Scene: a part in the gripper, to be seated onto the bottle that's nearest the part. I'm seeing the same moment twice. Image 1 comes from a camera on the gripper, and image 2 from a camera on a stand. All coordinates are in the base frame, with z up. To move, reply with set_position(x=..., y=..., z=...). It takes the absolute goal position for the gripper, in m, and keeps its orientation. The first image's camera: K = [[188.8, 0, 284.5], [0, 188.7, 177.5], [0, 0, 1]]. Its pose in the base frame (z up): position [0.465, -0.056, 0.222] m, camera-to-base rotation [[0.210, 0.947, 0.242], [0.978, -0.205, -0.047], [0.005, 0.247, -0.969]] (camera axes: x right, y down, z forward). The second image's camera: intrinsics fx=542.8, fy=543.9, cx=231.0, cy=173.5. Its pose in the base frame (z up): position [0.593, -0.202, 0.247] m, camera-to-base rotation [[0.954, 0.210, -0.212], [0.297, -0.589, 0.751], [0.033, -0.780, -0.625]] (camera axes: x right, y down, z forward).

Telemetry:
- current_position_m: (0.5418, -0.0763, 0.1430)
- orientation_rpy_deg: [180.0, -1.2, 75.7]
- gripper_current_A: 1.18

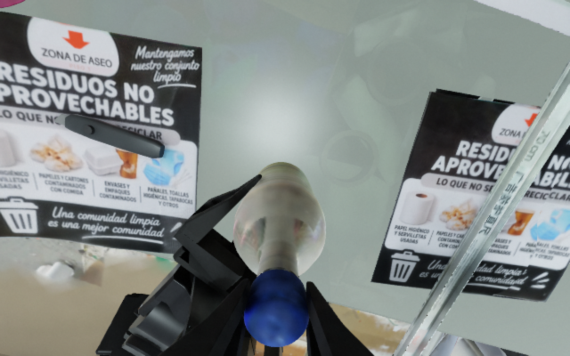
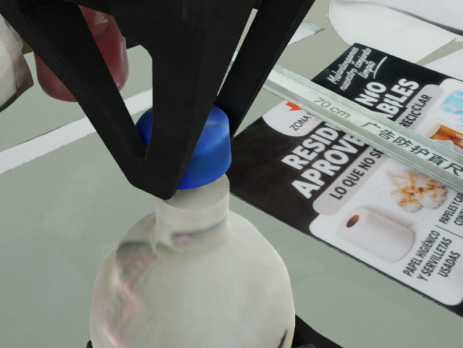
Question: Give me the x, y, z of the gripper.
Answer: (0.5418, -0.0763, 0.1430)
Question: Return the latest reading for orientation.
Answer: [180.0, -1.2, 75.7]
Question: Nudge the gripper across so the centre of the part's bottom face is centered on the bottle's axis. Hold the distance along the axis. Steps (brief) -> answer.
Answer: Now at (0.5418, -0.0763, 0.1430)
Move by (0.0020, -0.0008, 0.0000)
x: 0.5418 + 0.0020 = 0.5438
y: -0.0763 - 0.0008 = -0.0771
z: 0.1430 + 0.0000 = 0.1430
Answer: set_position(x=0.5438, y=-0.0771, z=0.1430)
